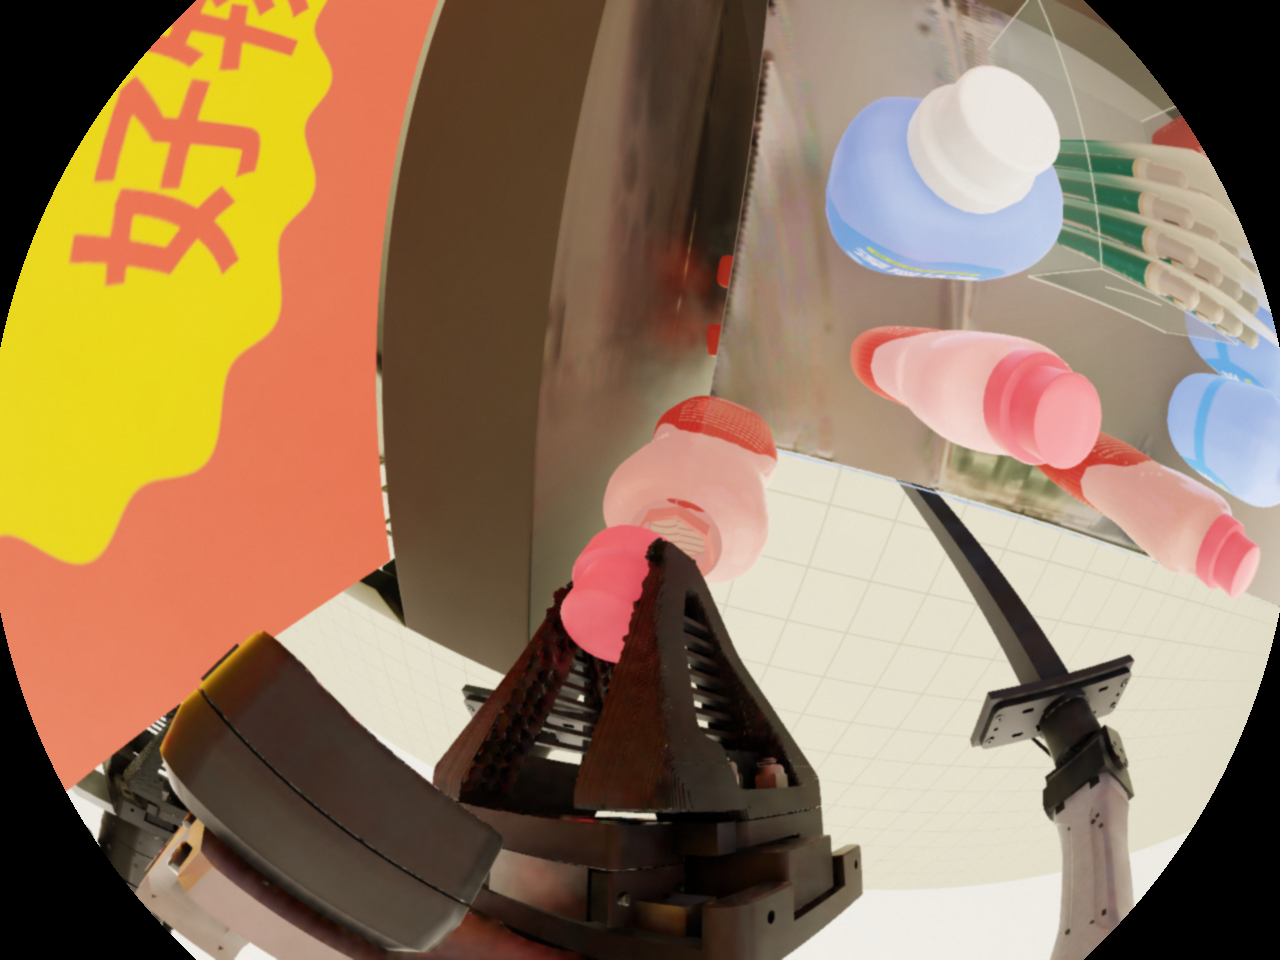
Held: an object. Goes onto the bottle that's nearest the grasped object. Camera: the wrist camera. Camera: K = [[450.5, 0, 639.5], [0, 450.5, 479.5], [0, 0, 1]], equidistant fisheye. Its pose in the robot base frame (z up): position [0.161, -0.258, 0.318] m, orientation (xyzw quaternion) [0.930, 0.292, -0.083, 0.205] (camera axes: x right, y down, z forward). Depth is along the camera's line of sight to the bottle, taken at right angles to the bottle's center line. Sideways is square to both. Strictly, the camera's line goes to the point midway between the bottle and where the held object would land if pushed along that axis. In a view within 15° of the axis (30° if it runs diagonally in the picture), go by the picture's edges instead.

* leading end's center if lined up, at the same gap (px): (658, 576)

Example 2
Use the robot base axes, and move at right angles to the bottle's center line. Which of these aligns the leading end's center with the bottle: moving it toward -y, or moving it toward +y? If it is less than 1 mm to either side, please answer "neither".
+y
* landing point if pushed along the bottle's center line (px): (648, 553)

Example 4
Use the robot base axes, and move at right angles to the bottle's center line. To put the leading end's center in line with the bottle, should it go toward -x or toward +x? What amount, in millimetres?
5.8 mm +x
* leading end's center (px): (636, 574)
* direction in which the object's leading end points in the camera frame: [0.32, -0.40, 0.86]
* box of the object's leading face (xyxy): [584, 525, 692, 617]
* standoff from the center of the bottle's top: 14.5 mm

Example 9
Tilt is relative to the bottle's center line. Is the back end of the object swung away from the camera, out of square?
Yes

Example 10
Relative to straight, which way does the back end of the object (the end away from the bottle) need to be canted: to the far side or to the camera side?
Camera side
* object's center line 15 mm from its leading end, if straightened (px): (621, 600)

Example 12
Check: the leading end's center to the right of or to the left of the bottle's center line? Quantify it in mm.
6.5 mm left

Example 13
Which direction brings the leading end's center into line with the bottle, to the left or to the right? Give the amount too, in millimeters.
6.5 mm right
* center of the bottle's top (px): (668, 554)

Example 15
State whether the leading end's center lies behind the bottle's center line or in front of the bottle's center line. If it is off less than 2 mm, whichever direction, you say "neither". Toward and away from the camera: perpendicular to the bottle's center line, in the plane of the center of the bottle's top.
behind

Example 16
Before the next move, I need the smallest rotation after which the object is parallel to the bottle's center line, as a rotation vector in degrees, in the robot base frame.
[-5, 0, 0]

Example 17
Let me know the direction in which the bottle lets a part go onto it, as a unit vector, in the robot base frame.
[0.00, 0.00, -1.00]

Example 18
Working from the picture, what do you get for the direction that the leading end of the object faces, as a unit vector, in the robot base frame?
[0.00, 0.09, -1.00]
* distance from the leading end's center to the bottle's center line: 7.3 mm
